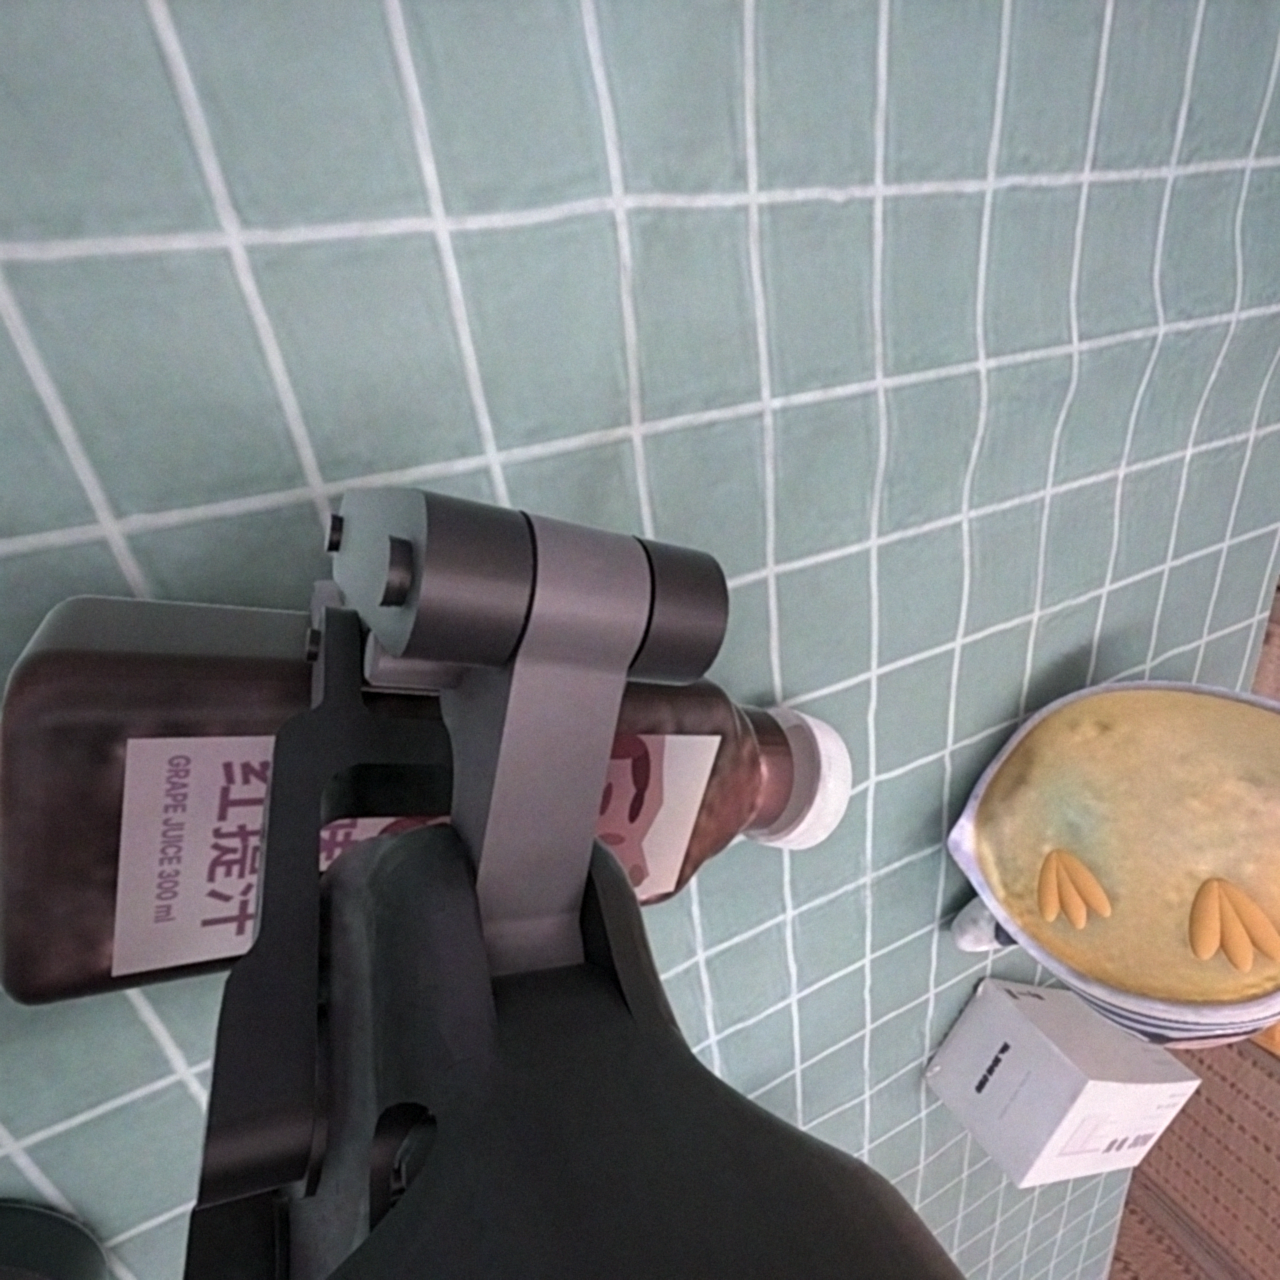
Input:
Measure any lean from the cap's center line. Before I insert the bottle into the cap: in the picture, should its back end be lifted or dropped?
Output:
Lifted
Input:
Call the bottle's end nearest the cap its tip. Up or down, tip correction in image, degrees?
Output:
Down 13°
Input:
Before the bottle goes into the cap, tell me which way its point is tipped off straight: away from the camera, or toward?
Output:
Away
